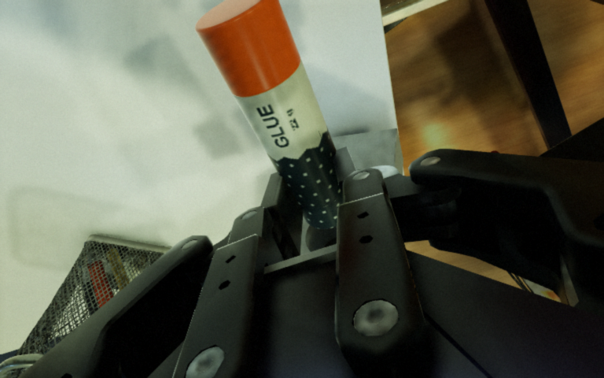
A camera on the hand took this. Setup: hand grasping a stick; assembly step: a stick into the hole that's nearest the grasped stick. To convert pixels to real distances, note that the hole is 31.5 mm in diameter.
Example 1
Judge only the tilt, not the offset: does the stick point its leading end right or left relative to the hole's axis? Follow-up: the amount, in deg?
Right, 1°
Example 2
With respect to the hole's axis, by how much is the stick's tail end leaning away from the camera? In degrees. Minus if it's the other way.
1
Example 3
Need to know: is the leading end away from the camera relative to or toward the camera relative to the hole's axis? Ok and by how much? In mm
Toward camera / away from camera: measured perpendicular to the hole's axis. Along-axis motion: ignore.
Toward, 4.6 mm
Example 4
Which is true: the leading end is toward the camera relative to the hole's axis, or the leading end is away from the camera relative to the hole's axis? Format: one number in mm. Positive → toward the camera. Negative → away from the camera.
4.6
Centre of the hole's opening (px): [332, 233]
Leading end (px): [329, 207]
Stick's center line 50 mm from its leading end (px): [288, 127]
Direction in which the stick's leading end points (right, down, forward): [0.36, 0.65, 0.66]
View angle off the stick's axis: 43°
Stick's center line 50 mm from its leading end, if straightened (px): [290, 127]
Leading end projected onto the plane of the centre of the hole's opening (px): [342, 235]
